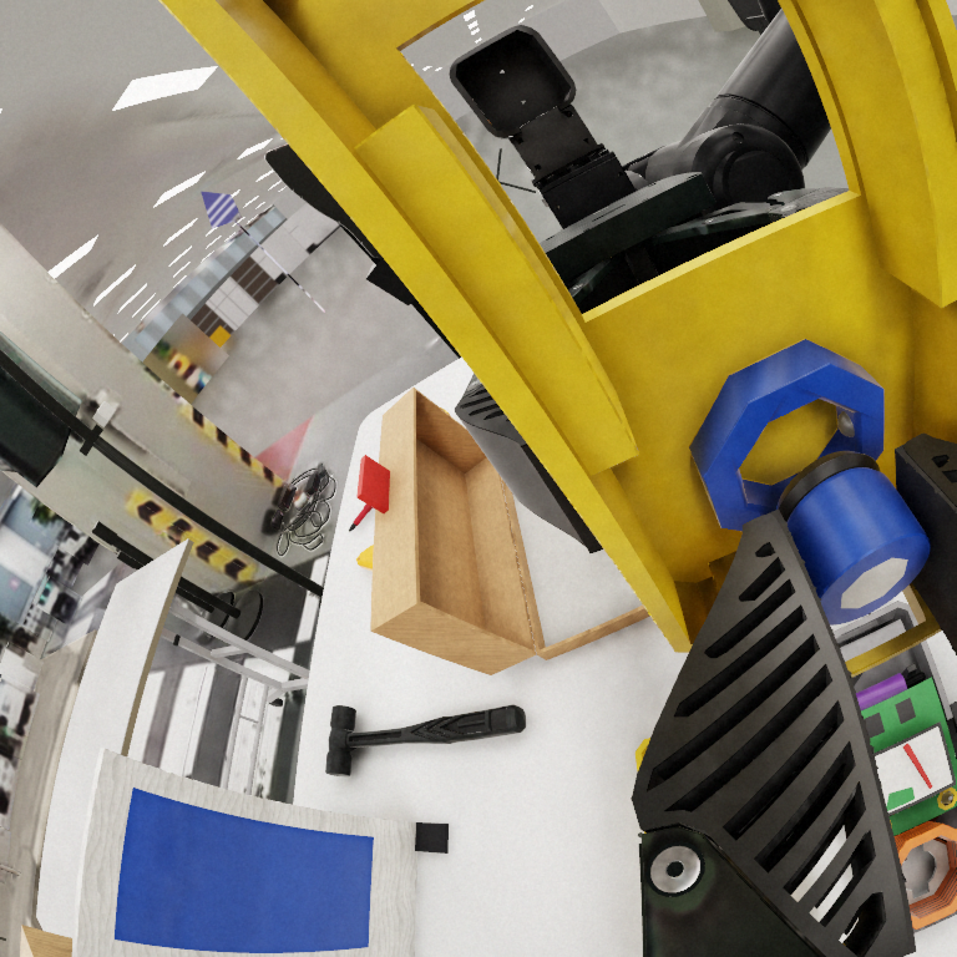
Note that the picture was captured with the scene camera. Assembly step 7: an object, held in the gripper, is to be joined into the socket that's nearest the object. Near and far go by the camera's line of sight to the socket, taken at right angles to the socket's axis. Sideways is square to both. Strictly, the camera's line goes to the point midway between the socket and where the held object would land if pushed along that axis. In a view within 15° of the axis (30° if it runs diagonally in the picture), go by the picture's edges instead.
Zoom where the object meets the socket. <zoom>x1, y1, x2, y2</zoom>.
<zoom>670, 390, 950, 670</zoom>
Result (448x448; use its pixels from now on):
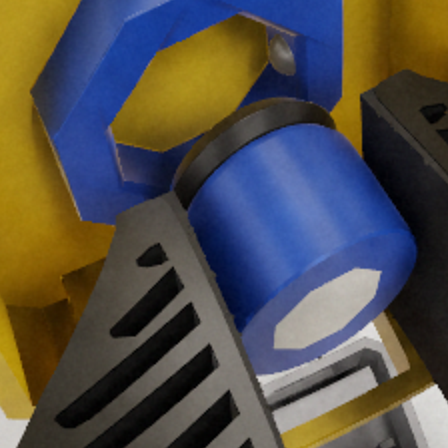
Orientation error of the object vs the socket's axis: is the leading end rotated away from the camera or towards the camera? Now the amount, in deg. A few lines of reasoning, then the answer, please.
If it were straight, the object would be seen about 57° from end-on
It's seen about 57° from end-on
Its tail end leans 57 - 57 = 0°
Answer: 0°
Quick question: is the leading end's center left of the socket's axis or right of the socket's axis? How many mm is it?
Right, 0.1 mm
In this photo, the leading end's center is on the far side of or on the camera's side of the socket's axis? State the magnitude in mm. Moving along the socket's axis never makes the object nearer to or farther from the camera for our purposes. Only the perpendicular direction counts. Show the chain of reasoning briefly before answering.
Leading end at [245, 166], socket at [213, 117]
Gap along the axis ≈ 4.4 mm
Pushed straight in, it lands at [227, 138]
Its miss has a component of 25.8 px away from the camera
Scale that way ≈ 5.38 px/mm
Offset = 25.8 / 5.38 = 4.8 mm
Answer: Far side, 4.8 mm
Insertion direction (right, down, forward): [0.02, -0.67, 0.74]
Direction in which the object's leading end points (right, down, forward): [0.01, -0.67, 0.74]
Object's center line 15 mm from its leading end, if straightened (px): [308, 274]
